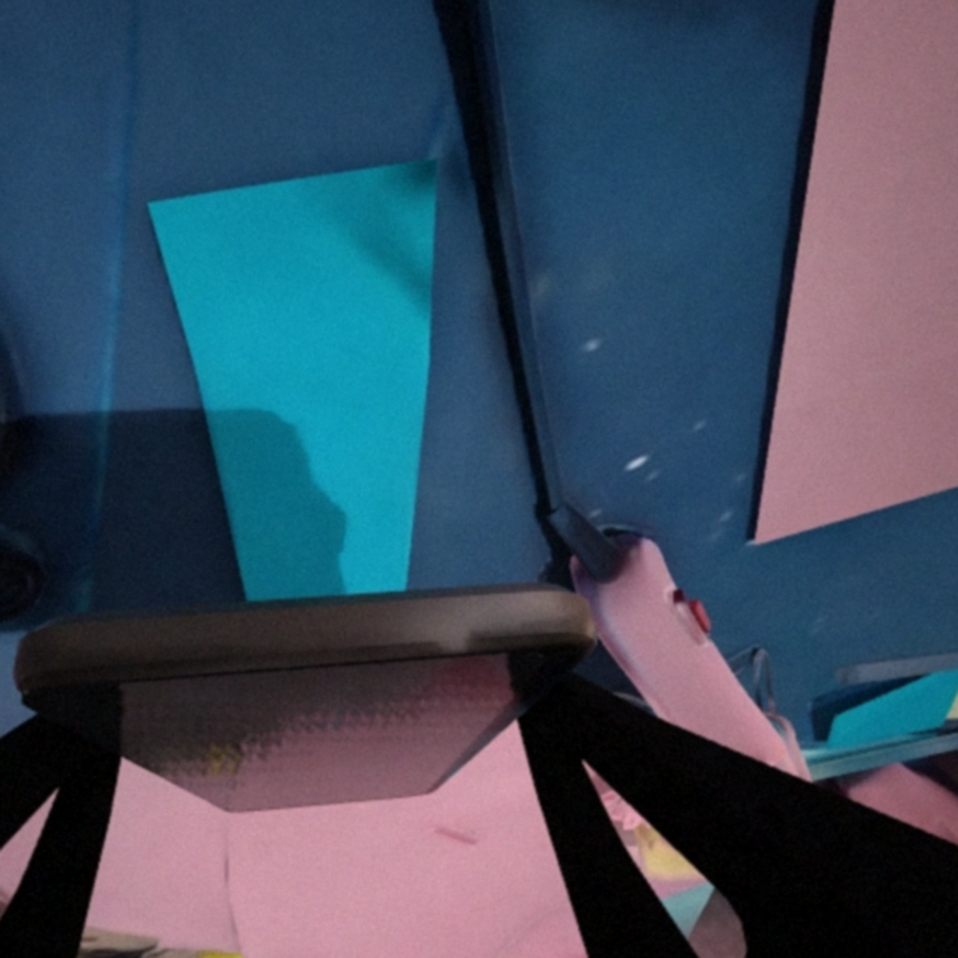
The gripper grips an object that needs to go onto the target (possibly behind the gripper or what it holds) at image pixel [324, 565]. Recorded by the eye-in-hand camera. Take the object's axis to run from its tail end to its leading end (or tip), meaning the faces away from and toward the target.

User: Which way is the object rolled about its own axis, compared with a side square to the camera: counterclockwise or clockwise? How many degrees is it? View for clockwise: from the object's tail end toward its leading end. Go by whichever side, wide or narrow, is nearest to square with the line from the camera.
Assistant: 0°
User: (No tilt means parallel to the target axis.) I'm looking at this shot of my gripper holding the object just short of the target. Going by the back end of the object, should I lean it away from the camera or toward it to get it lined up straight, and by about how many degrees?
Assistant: Toward the camera, 17°
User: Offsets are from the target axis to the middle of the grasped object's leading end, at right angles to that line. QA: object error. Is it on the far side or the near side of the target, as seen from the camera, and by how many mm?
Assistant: Far side, 9 mm
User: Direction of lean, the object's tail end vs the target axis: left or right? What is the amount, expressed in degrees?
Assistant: right, 1°
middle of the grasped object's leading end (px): (324, 732)
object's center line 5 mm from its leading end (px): (325, 753)
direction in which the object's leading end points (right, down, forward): [-0.09, -0.87, 0.48]
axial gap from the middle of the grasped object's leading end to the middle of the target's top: 50 mm
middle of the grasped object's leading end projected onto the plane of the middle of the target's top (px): (316, 586)
